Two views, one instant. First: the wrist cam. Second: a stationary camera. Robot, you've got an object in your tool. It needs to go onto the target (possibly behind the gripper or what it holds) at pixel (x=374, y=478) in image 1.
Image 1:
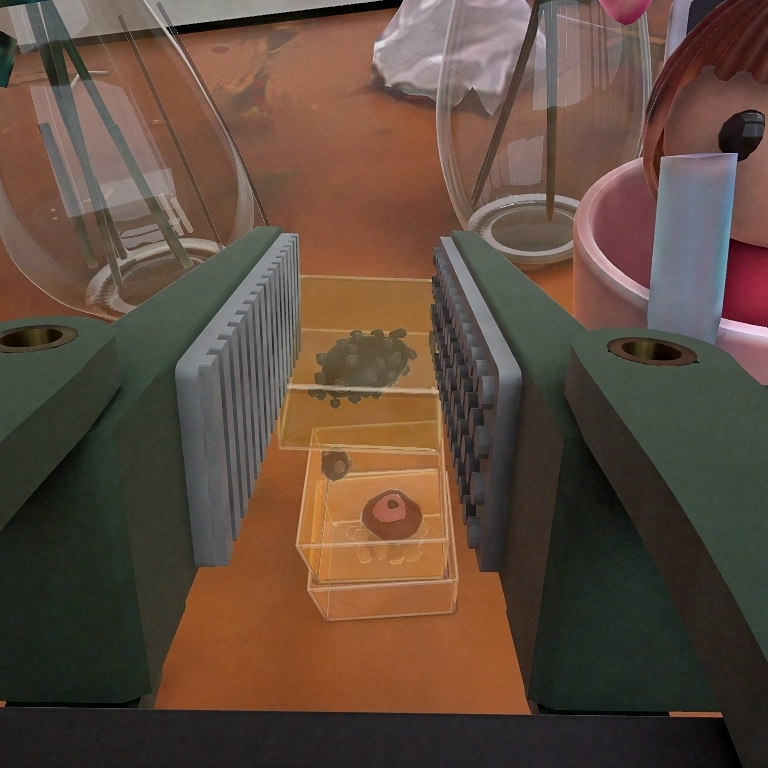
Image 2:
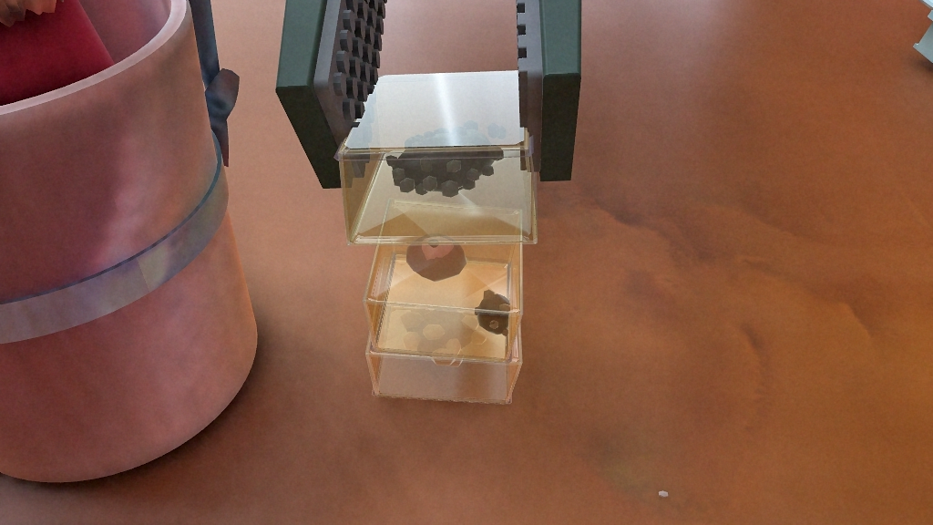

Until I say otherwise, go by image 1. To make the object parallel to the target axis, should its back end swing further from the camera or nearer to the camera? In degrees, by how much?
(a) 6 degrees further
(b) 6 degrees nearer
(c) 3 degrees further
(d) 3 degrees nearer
a
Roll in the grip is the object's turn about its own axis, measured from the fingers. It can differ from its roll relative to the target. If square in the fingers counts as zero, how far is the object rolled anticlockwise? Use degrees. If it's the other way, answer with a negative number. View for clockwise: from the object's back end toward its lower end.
-1
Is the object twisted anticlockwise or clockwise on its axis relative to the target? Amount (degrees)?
Clockwise, 1 degree
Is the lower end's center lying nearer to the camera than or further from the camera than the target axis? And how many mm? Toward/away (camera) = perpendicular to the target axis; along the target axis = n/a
Further, 6.7 mm
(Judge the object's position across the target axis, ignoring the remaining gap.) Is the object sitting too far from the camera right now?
Yes
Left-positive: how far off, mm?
-1.2 mm
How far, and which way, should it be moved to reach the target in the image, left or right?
1.2 mm left
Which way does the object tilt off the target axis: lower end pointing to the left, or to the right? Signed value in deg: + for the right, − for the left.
-6
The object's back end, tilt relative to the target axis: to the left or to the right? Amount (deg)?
Right, 6 degrees
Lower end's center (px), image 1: (363, 387)
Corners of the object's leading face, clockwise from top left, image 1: (297, 329), (438, 334), (442, 456), (276, 450)
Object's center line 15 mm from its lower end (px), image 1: (363, 331)
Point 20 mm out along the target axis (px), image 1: (361, 409)
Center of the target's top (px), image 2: (449, 251)
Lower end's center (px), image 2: (450, 193)
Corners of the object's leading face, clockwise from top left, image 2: (382, 152), (536, 148), (537, 246), (345, 247)
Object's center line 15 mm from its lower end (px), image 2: (442, 110)
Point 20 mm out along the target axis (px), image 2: (454, 166)
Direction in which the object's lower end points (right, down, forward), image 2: [0.07, 0.80, 0.60]
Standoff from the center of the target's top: 19.2 mm
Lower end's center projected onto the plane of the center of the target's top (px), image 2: (446, 274)
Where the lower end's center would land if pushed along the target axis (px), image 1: (375, 453)
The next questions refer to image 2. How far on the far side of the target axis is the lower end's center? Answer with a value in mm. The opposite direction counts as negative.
-6.8
